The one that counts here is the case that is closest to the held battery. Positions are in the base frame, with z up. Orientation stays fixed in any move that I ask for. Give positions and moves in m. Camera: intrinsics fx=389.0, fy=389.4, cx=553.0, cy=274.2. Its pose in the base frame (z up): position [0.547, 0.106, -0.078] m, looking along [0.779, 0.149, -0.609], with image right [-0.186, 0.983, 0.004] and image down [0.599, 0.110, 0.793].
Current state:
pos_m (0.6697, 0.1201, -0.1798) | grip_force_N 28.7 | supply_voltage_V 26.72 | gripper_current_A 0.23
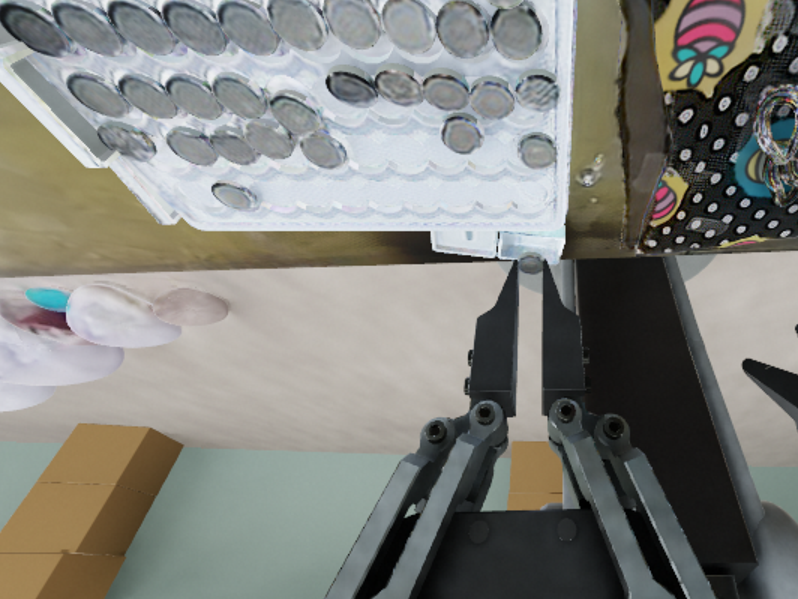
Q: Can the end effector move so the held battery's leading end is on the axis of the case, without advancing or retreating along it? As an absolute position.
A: (0.6736, 0.1202, -0.1798)
